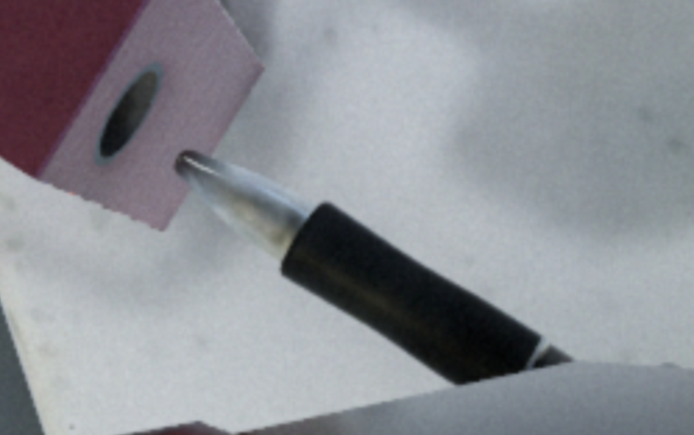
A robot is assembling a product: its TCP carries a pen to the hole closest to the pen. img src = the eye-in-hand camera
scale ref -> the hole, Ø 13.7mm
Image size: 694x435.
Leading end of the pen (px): (179, 158)
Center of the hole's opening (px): (129, 114)
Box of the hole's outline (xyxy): [99, 71, 157, 157]
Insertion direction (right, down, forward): [-0.84, -0.51, 0.19]
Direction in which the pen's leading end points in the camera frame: [-0.84, -0.52, 0.18]
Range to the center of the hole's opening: 19.2 cm
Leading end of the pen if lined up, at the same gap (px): (197, 156)
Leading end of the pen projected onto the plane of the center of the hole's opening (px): (107, 115)
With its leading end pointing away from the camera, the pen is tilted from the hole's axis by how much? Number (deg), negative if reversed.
-0.3
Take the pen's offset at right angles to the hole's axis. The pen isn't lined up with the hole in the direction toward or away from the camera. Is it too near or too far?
Too near
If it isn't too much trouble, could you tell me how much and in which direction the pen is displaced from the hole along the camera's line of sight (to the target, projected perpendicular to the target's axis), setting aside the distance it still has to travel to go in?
8 mm toward the camera
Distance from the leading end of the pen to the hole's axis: 8 mm
